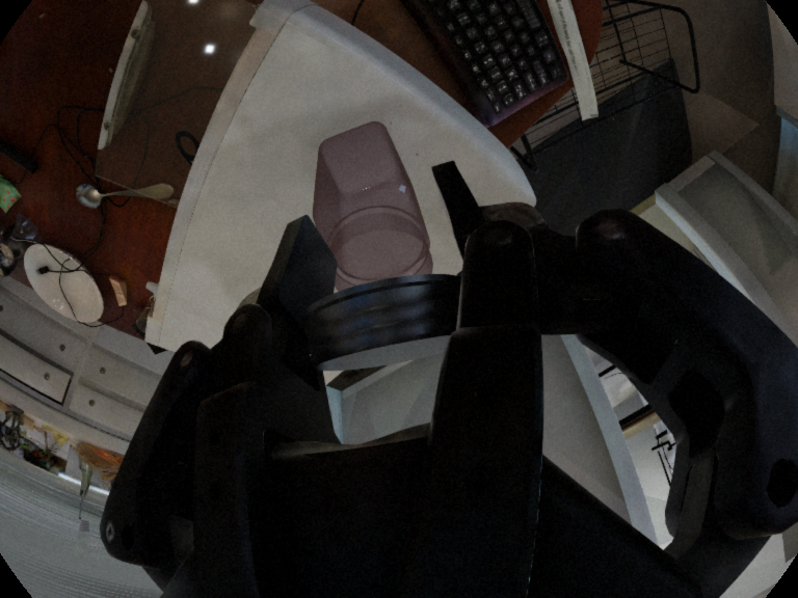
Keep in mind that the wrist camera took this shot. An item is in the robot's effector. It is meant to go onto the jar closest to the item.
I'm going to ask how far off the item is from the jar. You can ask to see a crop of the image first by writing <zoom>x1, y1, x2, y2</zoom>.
<zoom>150, 0, 560, 410</zoom>
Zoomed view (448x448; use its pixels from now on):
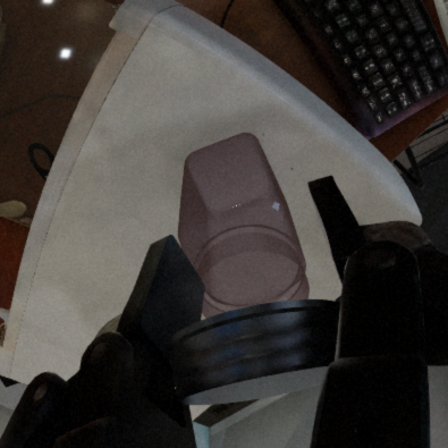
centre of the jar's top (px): (254, 297)
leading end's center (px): (261, 337)
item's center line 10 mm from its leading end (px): (269, 380)
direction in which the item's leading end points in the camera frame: [-0.19, -0.94, 0.27]
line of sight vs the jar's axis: 43°
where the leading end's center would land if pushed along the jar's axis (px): (249, 251)
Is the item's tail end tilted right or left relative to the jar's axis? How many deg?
right, 3°
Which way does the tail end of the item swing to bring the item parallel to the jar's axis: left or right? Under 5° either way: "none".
none
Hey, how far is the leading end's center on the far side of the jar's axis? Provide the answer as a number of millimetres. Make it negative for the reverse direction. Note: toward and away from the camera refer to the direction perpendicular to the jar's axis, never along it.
-18.7
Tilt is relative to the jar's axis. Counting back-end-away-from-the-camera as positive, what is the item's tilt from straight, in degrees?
26 degrees
